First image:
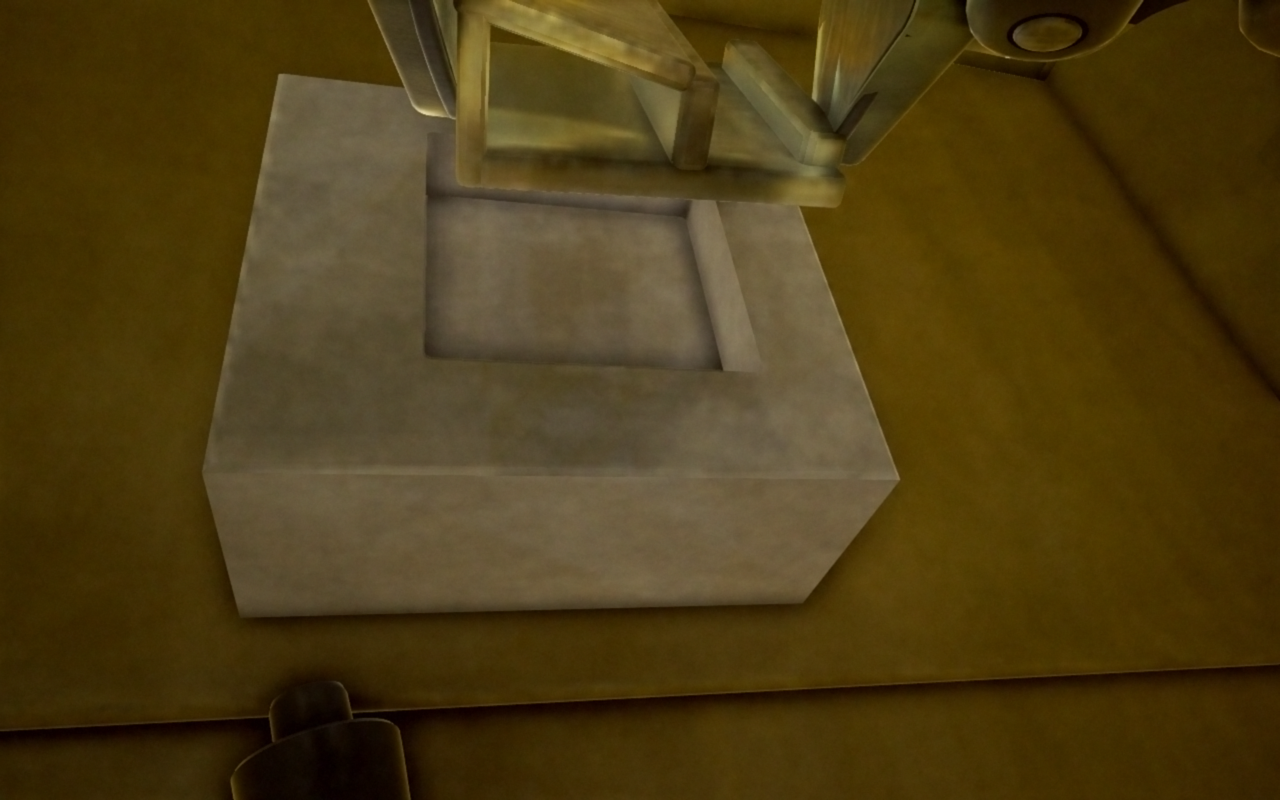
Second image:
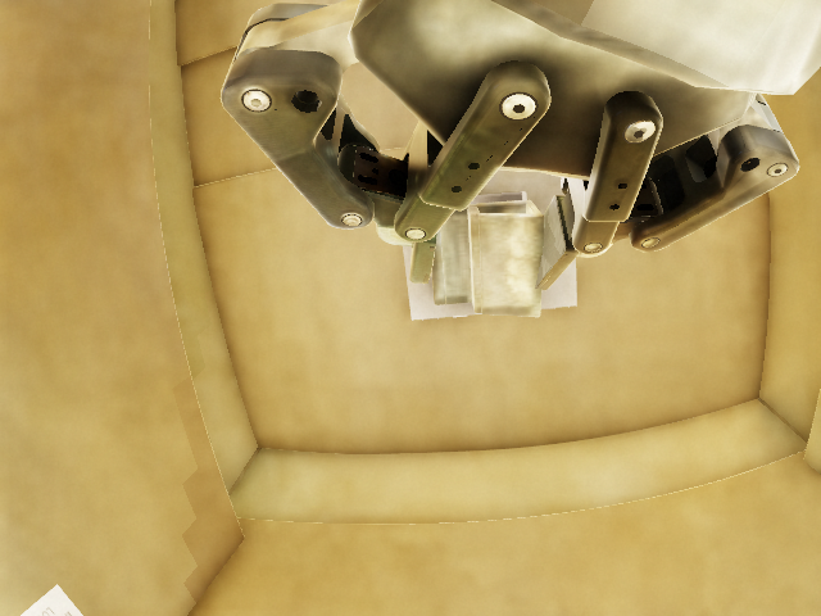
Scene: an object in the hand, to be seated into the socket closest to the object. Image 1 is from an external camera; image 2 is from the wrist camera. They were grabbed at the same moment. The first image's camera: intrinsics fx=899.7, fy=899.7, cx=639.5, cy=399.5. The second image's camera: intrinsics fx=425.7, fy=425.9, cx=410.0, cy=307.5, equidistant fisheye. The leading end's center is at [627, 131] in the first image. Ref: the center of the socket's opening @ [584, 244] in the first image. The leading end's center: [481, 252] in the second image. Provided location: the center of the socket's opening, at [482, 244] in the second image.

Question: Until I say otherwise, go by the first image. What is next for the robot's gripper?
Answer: Tilt the object's rear end 6.8° to the right and 14.7° nearer to the camera, pivoting on its leading end. Shift the object 1.9 mm to the left and 1.2 mm nearer to the camera. Then slide it straight in.

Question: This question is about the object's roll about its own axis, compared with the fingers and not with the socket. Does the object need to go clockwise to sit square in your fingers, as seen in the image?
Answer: Yes

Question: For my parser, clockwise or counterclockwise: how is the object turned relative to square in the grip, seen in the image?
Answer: counterclockwise
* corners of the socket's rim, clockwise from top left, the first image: [426, 131], [704, 160], [764, 372], [423, 357]
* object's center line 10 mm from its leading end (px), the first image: [637, 48]
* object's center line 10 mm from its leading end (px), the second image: [484, 263]
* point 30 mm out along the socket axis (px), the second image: [488, 255]
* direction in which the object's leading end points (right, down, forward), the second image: [0.01, -0.53, 0.85]
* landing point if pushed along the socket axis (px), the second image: [478, 245]
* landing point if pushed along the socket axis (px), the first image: [599, 242]
